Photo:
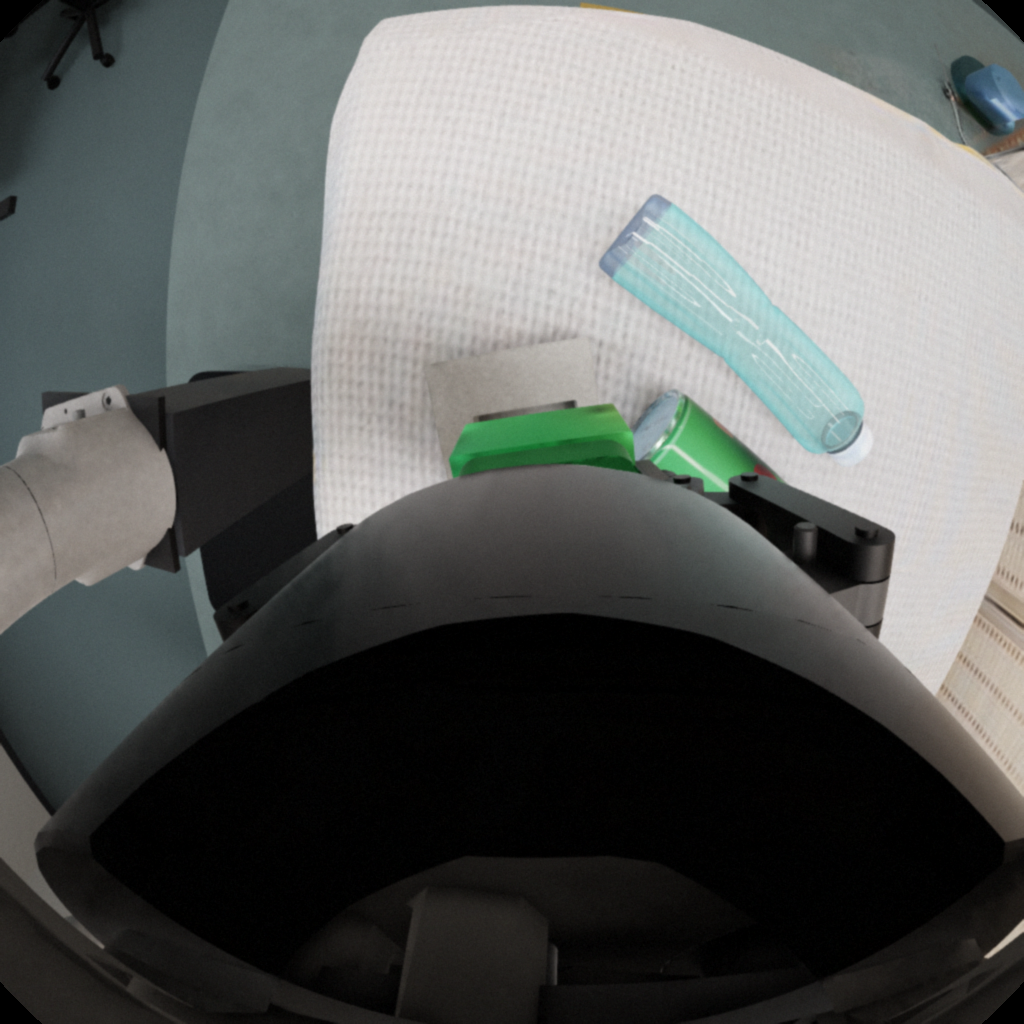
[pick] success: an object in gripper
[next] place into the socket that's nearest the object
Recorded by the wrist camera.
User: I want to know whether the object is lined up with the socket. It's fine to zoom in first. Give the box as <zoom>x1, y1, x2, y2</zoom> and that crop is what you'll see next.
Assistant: <zoom>390, 330, 670, 610</zoom>
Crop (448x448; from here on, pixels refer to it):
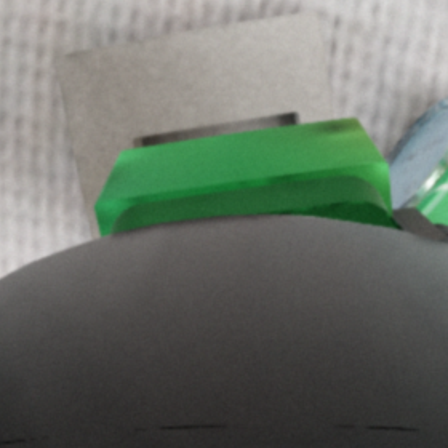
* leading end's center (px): (254,243)
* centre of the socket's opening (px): (228,205)
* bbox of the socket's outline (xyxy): [132, 111, 320, 293]
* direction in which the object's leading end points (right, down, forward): [0.04, -0.44, 0.90]
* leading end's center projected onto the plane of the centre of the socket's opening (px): (247,178)

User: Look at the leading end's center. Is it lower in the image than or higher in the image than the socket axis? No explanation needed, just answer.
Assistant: higher

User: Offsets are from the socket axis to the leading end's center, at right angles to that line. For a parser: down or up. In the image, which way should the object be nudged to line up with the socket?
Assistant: down

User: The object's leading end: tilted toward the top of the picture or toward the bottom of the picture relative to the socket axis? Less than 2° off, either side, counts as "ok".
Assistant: up
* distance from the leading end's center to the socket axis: 12.8 mm
